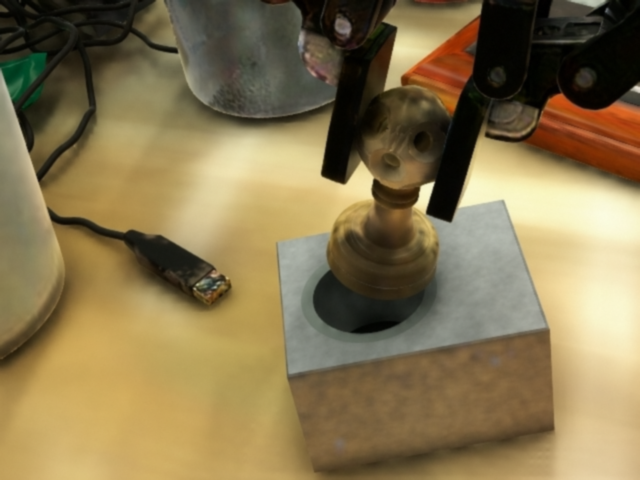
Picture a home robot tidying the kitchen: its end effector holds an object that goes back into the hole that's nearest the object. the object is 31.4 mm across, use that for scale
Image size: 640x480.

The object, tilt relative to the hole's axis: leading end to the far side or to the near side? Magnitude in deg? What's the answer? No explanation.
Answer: 8° to the far side

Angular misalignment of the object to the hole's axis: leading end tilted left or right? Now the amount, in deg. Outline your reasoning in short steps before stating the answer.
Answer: Leading end at (381, 257)
50 mm back along its center line: (410, 123)
If it were straight, that would be at (355, 111)
The difference has a component of 51.1 px right
At about 4.03 px/mm, that's 51.1 / 4.03 = 12.7 mm
Its tail end leans asin(12.7 / 50) = 15° that way, so its leading end points left
Answer: 15° left

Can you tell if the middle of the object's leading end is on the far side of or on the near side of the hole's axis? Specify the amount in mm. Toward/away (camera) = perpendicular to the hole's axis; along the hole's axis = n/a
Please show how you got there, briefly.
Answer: Leading end at (381, 257), hole at (368, 292)
Gap along the axis ≈ 8.6 mm
Pushed straight in, it lands at (385, 279)
Its miss has a component of 9.2 px to the far side
Scale that way ≈ 2.4 px/mm
Offset = 9.2 / 2.4 = 3.8 mm
Answer: 3.8 mm to the far side

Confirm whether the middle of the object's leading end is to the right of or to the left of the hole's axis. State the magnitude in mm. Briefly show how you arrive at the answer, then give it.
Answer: Leading end at (381, 257), hole at (368, 292)
Gap along the axis ≈ 8.6 mm
Pushed straight in, it lands at (385, 279)
Its miss has a component of 19.3 px right
Scale that way ≈ 3.51 px/mm
Offset = 19.3 / 3.51 = 5.5 mm
Answer: 5.5 mm right

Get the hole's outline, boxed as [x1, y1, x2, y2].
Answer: [312, 254, 424, 333]
